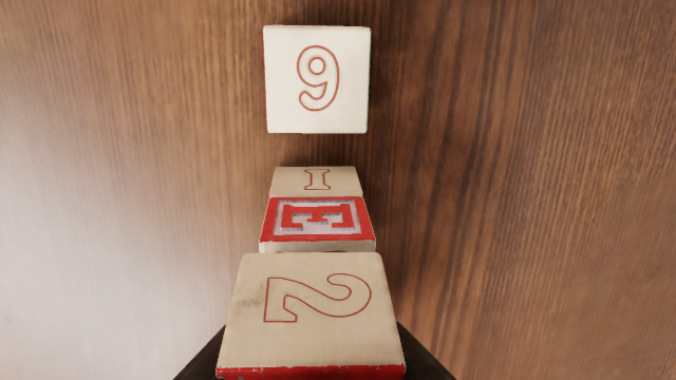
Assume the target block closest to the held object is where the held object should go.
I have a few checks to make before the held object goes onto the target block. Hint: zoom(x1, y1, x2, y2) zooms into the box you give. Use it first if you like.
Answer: zoom(170, 60, 490, 380)
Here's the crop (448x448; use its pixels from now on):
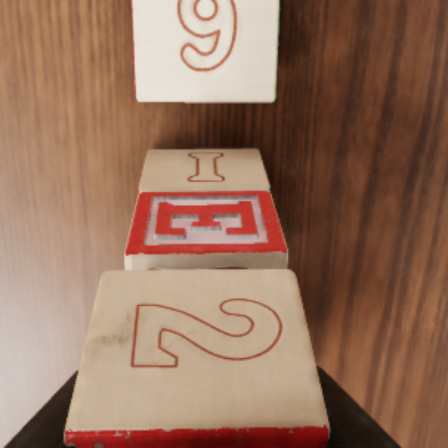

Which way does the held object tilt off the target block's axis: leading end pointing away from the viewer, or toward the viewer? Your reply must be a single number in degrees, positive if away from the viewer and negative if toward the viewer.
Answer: -7

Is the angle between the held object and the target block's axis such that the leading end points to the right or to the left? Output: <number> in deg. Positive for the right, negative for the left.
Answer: 0

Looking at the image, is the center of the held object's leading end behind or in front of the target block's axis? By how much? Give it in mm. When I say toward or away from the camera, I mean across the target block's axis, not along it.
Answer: In front, 4.6 mm

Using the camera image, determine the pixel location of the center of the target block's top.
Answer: (207, 324)

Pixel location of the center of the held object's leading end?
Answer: (199, 340)

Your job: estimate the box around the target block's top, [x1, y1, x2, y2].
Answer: [122, 250, 289, 392]

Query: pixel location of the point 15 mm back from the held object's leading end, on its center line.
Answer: (198, 414)

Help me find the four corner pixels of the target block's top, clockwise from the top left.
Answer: (122, 253), (289, 250), (282, 388), (131, 392)

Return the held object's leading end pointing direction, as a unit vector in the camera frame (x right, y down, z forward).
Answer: [-0.05, -0.47, 0.88]

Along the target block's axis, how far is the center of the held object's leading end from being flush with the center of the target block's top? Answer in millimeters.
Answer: 11.3 mm

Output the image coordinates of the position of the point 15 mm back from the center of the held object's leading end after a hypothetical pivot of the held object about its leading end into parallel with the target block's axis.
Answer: (199, 404)
